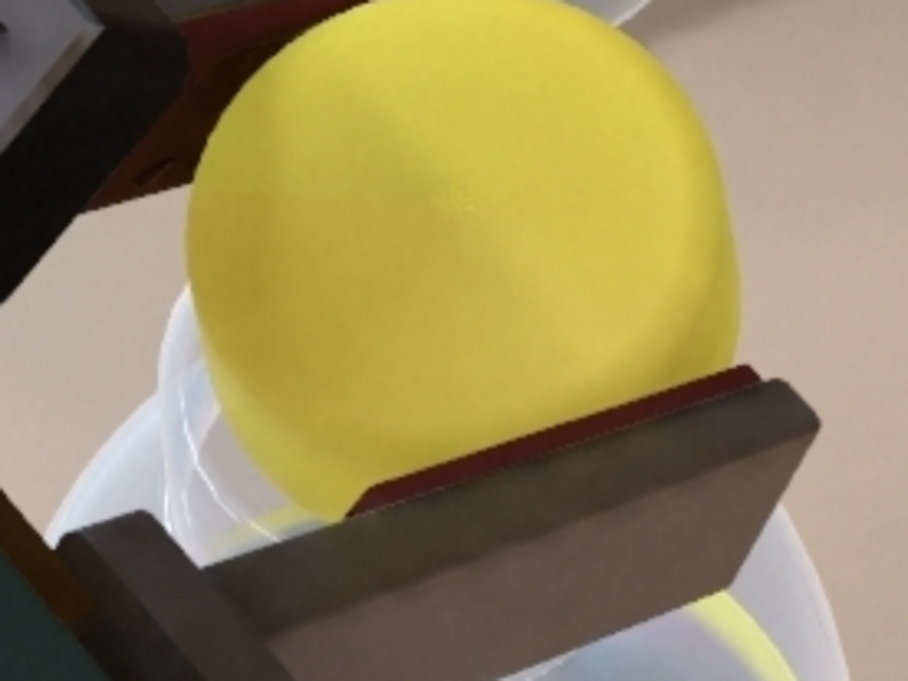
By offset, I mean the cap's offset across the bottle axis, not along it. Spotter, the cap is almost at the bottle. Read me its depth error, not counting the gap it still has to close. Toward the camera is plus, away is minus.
-3 mm

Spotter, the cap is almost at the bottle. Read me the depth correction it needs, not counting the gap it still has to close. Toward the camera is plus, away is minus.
+3 mm

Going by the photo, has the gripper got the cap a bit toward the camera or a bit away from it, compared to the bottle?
A bit away from the camera, 3 mm.

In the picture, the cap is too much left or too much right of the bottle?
Too much right

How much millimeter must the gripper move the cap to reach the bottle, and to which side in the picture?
5 mm to the left

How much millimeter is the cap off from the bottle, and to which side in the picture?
5 mm to the right

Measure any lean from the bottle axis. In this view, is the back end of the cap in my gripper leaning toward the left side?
Yes

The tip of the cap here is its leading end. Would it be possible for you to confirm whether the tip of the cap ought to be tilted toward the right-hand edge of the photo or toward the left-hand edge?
It ought to be tilted toward the left-hand edge.

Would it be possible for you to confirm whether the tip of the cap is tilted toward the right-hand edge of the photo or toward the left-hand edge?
It is tilted toward the right-hand edge.

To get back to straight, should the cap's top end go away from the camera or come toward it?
Away

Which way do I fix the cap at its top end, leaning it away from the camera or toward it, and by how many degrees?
Away from the camera, 3°
